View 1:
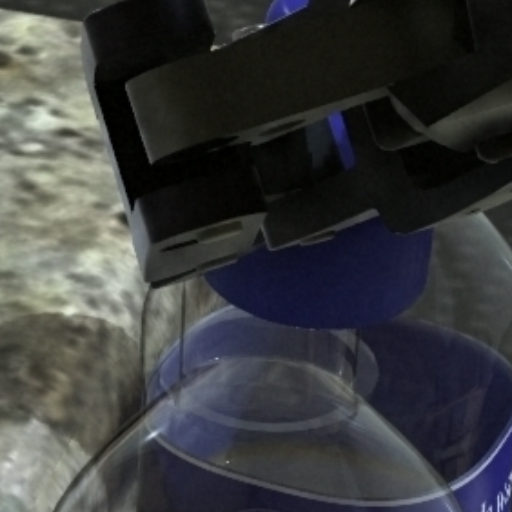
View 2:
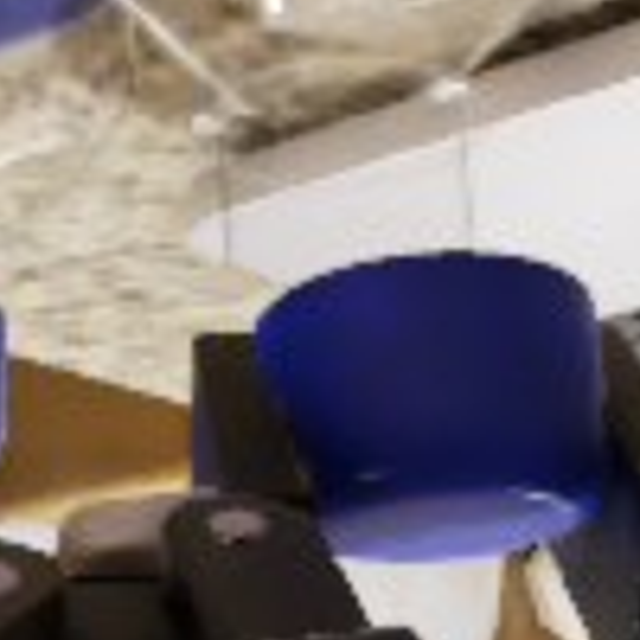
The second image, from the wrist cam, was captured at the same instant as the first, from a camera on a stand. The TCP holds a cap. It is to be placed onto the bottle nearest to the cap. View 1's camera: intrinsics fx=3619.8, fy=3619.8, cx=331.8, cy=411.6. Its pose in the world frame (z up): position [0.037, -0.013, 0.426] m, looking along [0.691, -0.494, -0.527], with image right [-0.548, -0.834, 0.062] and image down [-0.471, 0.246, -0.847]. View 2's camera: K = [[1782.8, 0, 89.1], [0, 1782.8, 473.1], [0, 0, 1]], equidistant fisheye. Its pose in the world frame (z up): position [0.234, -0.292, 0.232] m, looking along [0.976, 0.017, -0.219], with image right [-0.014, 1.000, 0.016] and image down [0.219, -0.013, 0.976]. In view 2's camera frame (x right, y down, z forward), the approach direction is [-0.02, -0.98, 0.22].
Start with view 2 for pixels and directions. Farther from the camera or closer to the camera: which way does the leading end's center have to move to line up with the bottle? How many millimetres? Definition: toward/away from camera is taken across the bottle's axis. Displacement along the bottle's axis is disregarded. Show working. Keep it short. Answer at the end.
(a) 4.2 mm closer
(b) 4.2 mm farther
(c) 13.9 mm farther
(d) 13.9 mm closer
View 2: leading end at (424, 318), bottle at (350, 257)
View 1: leading end at (312, 266), bottle at (273, 282)
Let g be the gap along the axis, d the offset away from view 2's camera, and s the offset to the right in view 2
s ≈ 6.7 mm
In view 2 it looks 5.9 mm out along the axis: 0.94 g + 0.33 d - 0.01 s = 5.9
In view 1 it looks 5.2 mm across the axis (right is positive): -0.71 d - 0.7 s = 5.2
Solving: g = 11.2 mm, d = -13.9 mm
Answer: c

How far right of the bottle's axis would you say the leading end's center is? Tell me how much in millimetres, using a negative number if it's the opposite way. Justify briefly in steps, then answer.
Leading end at (424, 318), bottle at (350, 257)
Gap along the axis ≈ 11.2 mm
Pushed straight on, it lands at (415, 203)
Its miss has a component of 69.2 px right
Scale that way ≈ 10.27 px/mm
Offset = 69.2 / 10.27 = 6.7 mm
Answer: 6.7

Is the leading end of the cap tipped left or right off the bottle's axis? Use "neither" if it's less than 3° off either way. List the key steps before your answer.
Leading end at (424, 318)
20 mm back along its center line: (443, 529)
If it were straight, that would be at (437, 533)
The difference has a component of 5.1 px right
At about 11.26 px/mm, that's 5.1 / 11.26 = 0.5 mm
Its rear end leans asin(0.5 / 20) = 1° that way, so its leading end points left
Answer: neither

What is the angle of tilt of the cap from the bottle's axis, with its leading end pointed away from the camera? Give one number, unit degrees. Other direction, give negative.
4
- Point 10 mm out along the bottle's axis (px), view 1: (277, 219)
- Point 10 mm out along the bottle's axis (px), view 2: (355, 352)
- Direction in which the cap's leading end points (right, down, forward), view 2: [-0.02, -0.95, 0.30]
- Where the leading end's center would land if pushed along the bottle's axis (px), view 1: (307, 337)

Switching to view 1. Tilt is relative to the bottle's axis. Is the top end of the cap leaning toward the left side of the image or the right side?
Right side

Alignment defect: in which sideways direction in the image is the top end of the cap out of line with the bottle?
Right
